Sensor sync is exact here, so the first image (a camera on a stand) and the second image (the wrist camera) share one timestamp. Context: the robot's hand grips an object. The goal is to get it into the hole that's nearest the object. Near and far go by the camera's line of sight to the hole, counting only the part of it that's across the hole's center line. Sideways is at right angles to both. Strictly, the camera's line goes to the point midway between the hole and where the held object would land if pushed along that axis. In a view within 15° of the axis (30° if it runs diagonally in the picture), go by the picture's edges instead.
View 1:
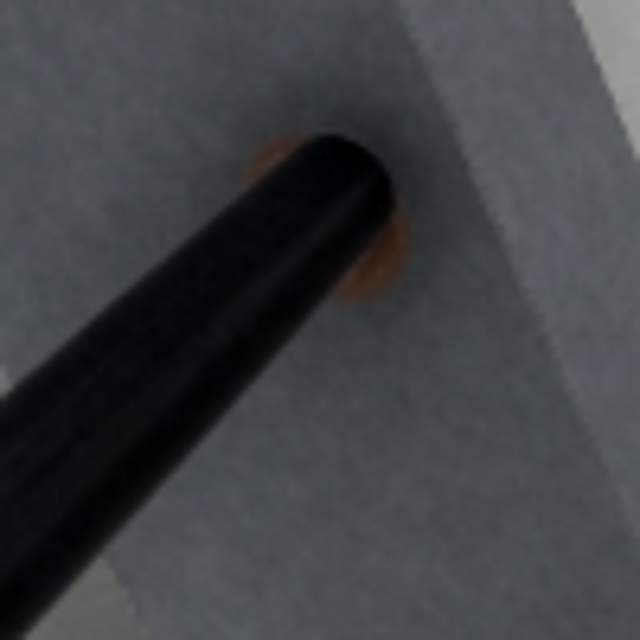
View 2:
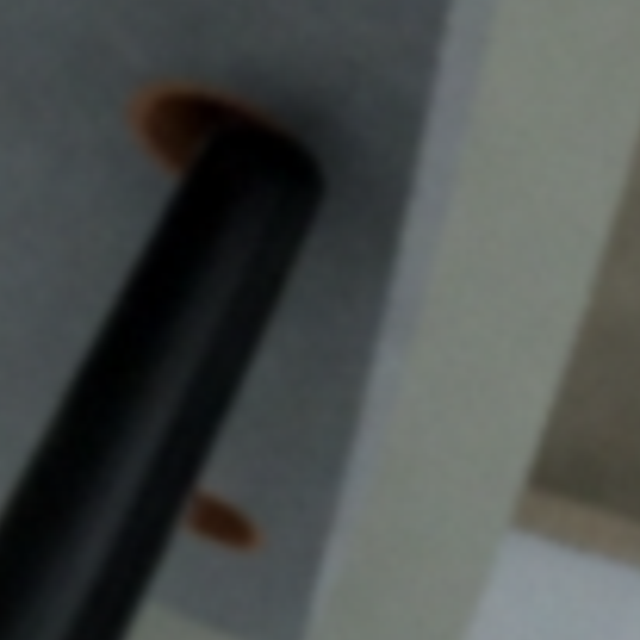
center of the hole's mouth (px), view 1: (325, 219)
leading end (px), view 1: (346, 183)
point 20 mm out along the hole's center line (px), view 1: (190, 354)
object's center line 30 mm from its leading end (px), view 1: (125, 401)
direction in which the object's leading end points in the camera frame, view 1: [0.49, -0.41, 0.77]
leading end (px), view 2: (269, 156)
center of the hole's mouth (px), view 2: (220, 148)
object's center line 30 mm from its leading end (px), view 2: (92, 516)
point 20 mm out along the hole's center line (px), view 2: (111, 373)
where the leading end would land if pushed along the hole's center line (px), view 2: (274, 146)
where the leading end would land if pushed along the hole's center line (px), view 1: (352, 177)
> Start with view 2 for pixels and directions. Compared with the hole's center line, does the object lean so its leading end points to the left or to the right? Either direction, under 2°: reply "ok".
ok
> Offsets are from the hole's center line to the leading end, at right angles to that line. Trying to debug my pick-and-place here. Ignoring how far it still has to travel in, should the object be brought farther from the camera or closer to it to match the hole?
Farther
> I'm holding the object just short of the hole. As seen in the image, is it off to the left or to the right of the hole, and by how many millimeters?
To the right, 3.3 mm
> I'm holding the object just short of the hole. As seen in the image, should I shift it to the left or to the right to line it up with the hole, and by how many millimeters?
To the left, 3.3 mm
